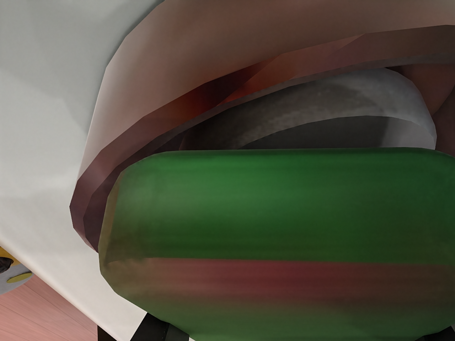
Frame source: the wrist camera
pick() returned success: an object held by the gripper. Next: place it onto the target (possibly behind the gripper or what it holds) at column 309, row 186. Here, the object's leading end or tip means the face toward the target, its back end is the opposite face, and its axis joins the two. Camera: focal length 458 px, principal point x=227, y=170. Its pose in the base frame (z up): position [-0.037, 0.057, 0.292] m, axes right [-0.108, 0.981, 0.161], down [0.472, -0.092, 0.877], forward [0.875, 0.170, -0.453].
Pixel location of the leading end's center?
x=294, y=247

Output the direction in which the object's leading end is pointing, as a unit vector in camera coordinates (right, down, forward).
[0.06, -0.89, 0.45]

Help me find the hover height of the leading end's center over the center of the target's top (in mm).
10.9

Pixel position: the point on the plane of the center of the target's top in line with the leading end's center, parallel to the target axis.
x=281, y=193

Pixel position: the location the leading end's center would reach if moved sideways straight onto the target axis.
x=324, y=240

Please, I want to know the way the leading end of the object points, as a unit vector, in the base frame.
[-0.04, 0.22, -0.97]

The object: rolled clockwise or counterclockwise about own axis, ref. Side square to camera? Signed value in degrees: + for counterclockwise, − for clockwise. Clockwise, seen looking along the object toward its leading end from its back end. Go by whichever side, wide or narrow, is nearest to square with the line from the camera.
1

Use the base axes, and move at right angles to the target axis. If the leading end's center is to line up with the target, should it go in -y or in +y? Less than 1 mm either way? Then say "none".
+y

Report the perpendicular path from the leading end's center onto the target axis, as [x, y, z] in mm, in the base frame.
[-2.0, 5.2, 0.0]

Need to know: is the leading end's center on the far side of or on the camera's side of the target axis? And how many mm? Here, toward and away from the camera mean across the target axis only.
0.1 mm to the far side

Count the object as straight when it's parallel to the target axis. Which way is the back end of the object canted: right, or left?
It's canted left.

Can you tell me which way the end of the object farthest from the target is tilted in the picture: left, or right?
Left
